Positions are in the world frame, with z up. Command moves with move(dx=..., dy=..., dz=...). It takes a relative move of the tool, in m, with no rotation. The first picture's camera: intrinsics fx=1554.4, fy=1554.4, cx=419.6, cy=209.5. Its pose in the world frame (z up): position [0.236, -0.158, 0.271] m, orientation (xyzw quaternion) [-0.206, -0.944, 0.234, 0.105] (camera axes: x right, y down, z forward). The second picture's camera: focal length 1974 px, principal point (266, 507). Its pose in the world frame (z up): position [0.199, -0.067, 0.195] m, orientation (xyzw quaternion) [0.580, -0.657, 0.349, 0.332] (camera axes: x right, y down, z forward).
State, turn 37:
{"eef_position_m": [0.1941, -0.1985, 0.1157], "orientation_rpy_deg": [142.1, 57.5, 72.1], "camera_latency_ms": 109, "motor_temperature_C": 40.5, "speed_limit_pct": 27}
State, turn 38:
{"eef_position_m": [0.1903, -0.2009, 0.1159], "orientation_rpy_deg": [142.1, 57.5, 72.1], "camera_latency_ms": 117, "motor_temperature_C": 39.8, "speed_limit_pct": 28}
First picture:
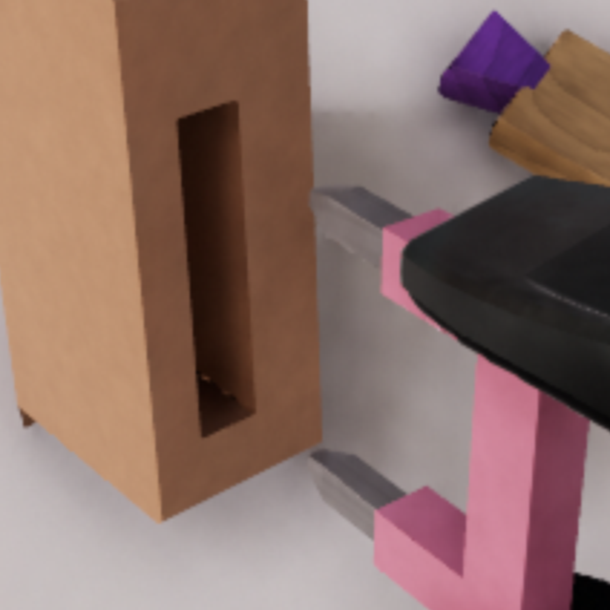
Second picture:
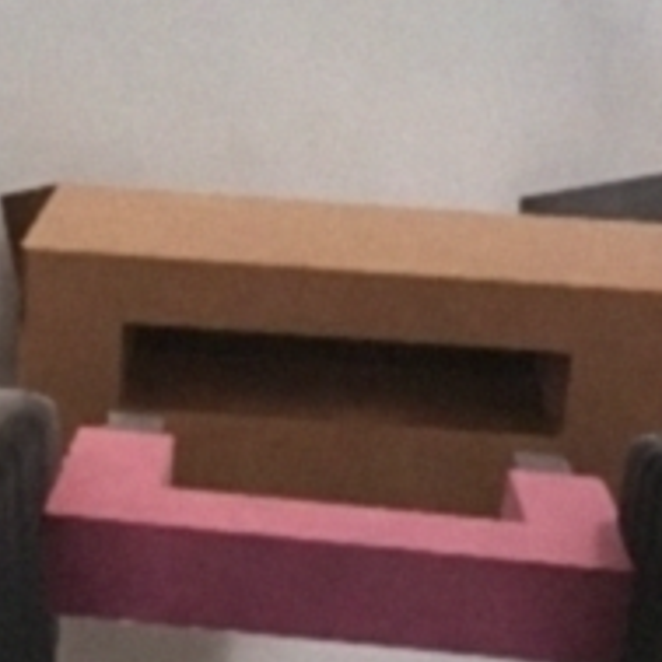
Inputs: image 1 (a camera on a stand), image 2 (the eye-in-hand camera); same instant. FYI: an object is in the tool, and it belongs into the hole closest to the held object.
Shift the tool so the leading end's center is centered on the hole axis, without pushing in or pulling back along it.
move(dx=0.0015, dy=-0.0005, dz=0.0017)
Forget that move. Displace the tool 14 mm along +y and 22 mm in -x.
move(dx=-0.0220, dy=0.0140, dz=0.0000)
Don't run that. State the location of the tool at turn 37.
[0.1941, -0.1985, 0.1157]
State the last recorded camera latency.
117 ms
